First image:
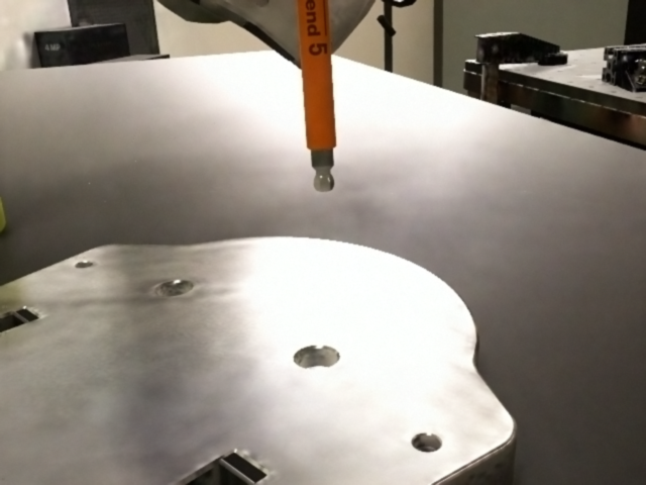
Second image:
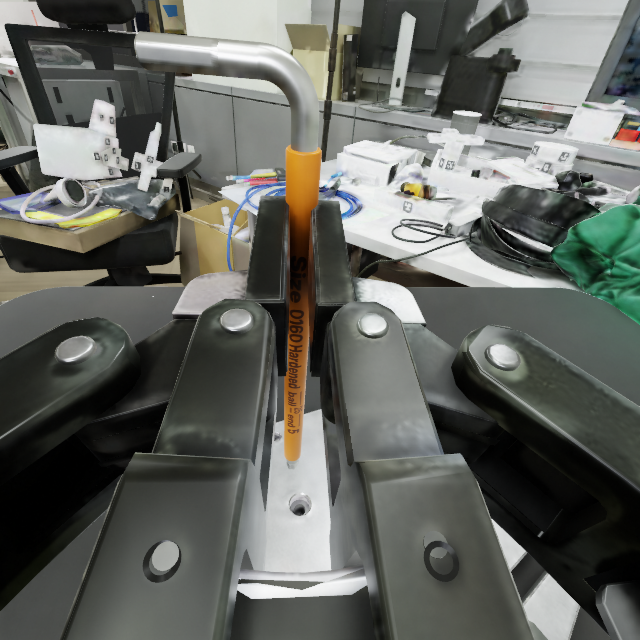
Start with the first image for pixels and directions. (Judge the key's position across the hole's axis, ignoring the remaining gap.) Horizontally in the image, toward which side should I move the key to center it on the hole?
The left.

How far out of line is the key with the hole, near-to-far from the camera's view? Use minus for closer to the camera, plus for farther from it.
+5.8 mm

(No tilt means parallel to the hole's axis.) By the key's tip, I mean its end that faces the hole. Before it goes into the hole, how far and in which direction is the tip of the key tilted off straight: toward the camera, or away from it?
5° toward the camera

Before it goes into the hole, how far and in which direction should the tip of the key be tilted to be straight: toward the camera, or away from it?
5° away from the camera

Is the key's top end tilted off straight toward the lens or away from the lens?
Away from the lens, 5 degrees.
